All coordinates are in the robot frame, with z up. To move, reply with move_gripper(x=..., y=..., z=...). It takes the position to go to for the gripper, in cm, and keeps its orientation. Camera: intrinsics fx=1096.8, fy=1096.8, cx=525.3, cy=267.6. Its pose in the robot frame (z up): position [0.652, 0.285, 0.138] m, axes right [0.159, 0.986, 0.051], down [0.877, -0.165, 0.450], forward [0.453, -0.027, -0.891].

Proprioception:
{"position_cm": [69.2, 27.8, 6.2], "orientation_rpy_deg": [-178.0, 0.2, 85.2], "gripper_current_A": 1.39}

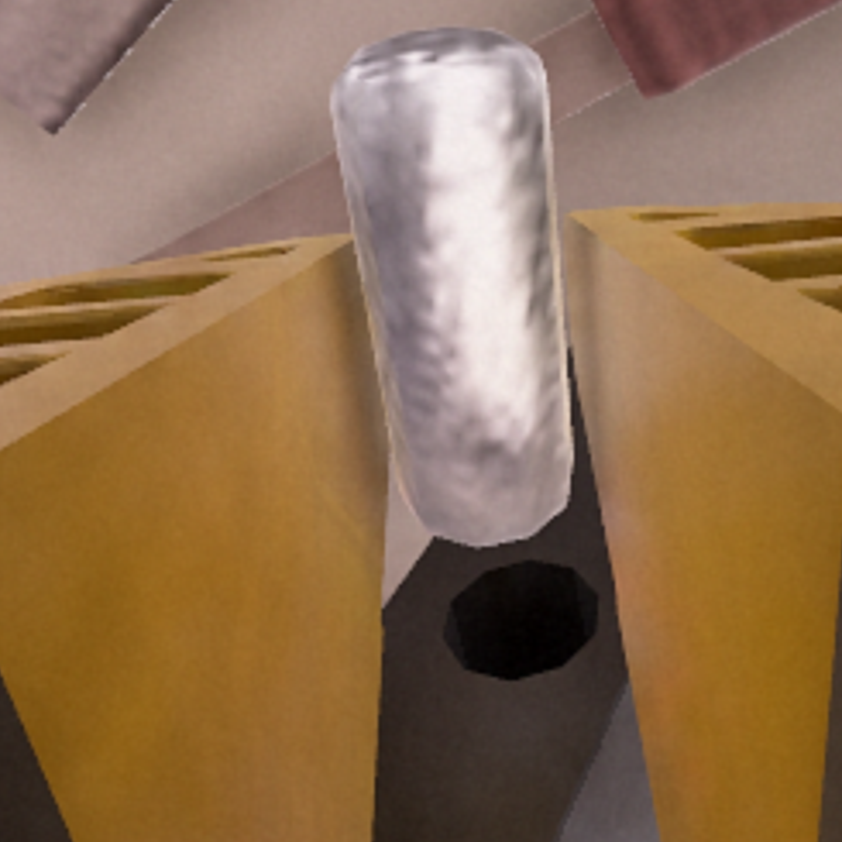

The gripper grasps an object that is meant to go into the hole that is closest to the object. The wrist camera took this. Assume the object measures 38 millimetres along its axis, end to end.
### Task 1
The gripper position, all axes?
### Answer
[69.2, 27.8, 6.2]
